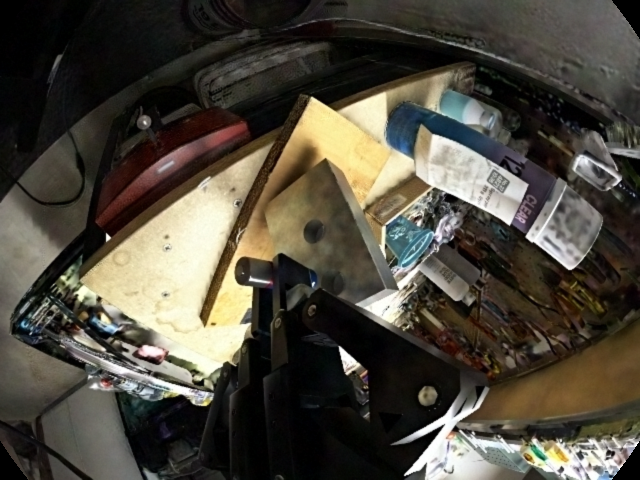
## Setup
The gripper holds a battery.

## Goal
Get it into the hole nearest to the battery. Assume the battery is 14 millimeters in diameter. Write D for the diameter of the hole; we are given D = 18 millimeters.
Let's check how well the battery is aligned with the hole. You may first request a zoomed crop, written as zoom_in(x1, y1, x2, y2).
zoom_in(210, 220, 360, 370)
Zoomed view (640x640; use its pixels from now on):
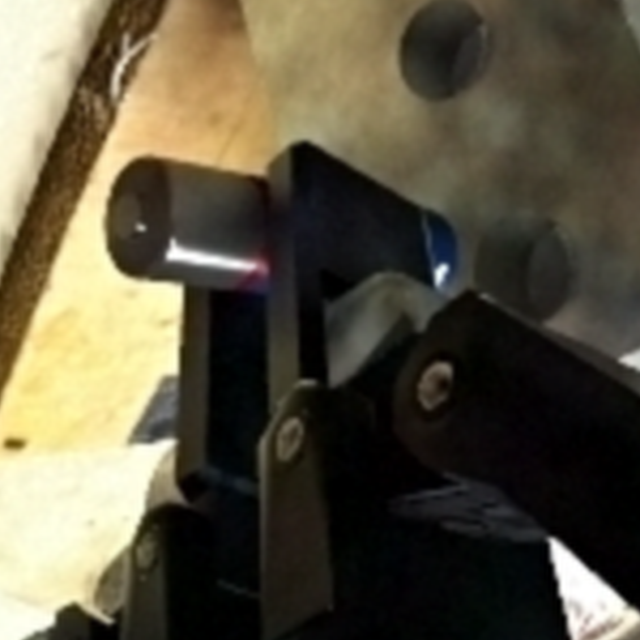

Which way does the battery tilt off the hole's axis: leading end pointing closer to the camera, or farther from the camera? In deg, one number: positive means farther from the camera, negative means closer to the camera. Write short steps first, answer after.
If it were straight, the battery would be seen about 37° from end-on
It's seen about 41° from end-on
Its back end leans 41 - 37 = 4° farther from the camera, so its leading end points closer to the camera
=> -4

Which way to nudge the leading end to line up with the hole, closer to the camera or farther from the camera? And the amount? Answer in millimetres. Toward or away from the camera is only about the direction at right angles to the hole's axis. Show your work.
Leading end at [422, 257], hole at [522, 269]
Gap along the axis ≈ 19.0 mm
Pushed straight in, it lands at [495, 266]
Its miss has a component of 27.6 px farther from the camera
Scale that way ≈ 5.49 px/mm
Offset = 27.6 / 5.49 = 5.0 mm
=> Closer, 5.0 mm

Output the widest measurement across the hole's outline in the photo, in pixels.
117 px

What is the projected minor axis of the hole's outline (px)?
100 px

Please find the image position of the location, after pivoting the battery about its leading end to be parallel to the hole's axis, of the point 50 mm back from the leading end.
[146, 219]
